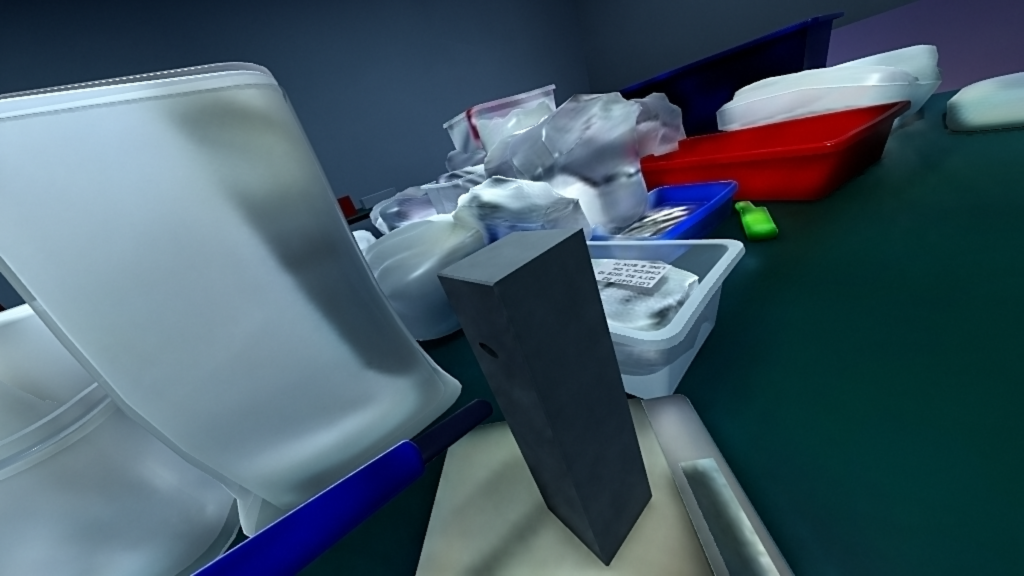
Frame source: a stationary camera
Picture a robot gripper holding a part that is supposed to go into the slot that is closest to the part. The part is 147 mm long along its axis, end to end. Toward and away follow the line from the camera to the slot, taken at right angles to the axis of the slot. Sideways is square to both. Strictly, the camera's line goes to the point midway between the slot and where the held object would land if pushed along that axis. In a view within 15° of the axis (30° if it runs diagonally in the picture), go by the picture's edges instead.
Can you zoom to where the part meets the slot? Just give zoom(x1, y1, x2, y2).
zoom(370, 340, 580, 550)
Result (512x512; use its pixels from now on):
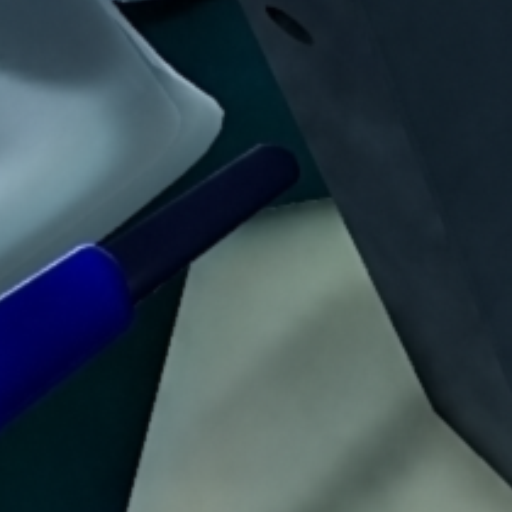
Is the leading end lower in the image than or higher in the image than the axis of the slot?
lower
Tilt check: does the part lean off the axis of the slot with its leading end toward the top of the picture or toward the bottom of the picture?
down
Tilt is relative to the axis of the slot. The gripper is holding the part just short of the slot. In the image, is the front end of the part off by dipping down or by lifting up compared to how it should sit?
down
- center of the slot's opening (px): (288, 25)
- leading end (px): (293, 151)
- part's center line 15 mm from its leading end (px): (163, 243)
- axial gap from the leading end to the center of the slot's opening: 6.8 mm
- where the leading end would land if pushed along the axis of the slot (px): (341, 109)
